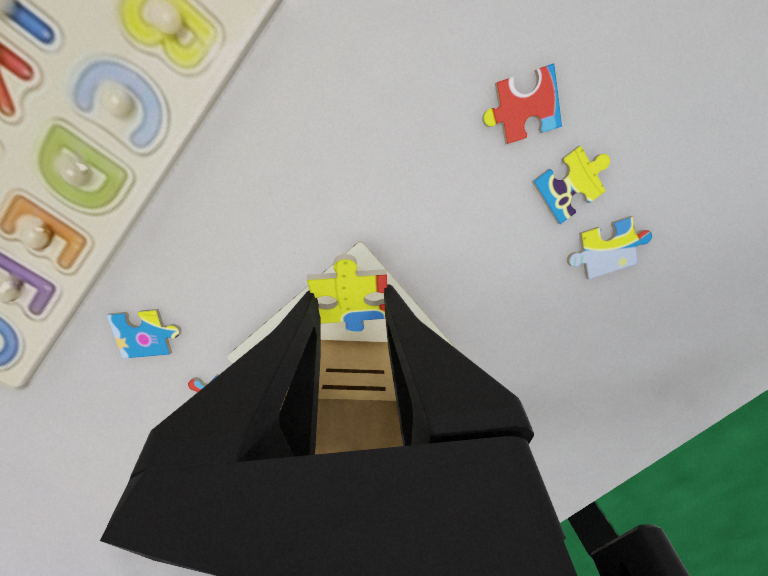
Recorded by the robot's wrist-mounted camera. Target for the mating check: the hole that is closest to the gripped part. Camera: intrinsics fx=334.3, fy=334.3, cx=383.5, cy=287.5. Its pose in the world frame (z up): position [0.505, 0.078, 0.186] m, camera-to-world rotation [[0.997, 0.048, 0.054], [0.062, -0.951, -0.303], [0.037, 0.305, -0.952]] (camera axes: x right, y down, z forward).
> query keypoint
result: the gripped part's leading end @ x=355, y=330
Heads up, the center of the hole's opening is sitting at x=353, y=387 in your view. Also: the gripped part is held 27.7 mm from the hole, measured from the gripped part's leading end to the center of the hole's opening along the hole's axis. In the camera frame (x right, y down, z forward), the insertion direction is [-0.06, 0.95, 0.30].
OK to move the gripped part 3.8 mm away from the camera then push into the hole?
No. That move goes the wrong way. Tilt the gripped part's rear end 6 deg right and 34 deg away from the camera, pivoting on its leading end. Twist it 3 deg clockwise, as seen from its rear end. Move the gripped part 3.8 mm towards the camera. Then push it straight in.

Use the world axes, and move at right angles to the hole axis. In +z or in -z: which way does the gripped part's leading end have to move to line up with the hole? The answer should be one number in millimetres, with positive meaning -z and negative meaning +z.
-3.8

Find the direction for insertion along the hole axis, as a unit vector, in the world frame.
[0.00, -1.00, 0.00]

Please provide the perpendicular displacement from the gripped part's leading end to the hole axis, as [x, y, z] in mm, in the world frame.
[0.4, 0.0, 3.8]

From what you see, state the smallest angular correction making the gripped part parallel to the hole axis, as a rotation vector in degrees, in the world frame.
[-34, 0, -5]

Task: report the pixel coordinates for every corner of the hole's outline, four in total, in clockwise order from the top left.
x=322, y=384, x=385, y=386, x=385, y=391, x=321, y=389

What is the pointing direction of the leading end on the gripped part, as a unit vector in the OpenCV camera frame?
[0.02, 0.62, 0.78]

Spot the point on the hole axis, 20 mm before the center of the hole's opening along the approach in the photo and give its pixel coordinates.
x=355, y=349

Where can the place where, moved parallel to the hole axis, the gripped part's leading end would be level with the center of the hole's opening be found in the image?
x=353, y=383

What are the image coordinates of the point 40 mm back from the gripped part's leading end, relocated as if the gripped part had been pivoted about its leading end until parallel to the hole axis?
x=359, y=242
